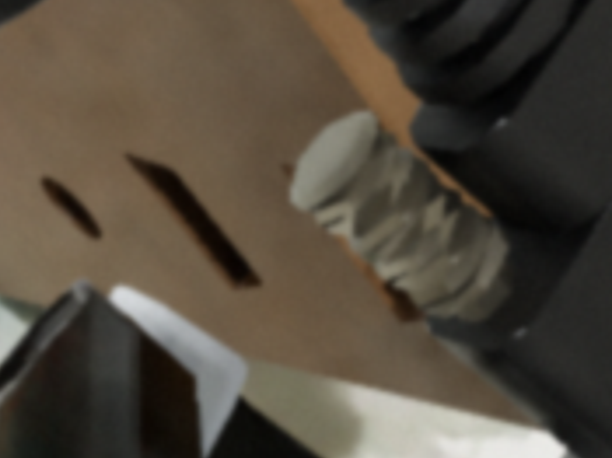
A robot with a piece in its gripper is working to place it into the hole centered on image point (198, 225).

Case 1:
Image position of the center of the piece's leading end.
(194, 321)
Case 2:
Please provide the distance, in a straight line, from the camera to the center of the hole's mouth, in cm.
22.1 cm
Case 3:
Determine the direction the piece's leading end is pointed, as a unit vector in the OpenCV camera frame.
[0.41, -0.87, 0.26]
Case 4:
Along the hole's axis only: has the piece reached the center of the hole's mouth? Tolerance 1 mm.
No
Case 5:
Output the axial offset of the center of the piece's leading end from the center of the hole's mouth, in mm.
11.1 mm
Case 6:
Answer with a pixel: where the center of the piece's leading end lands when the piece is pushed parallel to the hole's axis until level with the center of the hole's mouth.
(269, 245)
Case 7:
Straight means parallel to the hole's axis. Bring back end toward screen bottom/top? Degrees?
Toward screen top, 18.7°
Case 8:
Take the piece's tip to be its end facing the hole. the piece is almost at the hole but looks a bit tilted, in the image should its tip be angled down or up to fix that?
its tip should be angled down.
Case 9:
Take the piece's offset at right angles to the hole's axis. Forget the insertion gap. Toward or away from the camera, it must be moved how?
Away from the camera
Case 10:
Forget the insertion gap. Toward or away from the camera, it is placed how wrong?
Too much toward the camera
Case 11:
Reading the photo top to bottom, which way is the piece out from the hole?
Toward the bottom
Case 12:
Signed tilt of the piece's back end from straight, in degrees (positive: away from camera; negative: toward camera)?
-3.1°
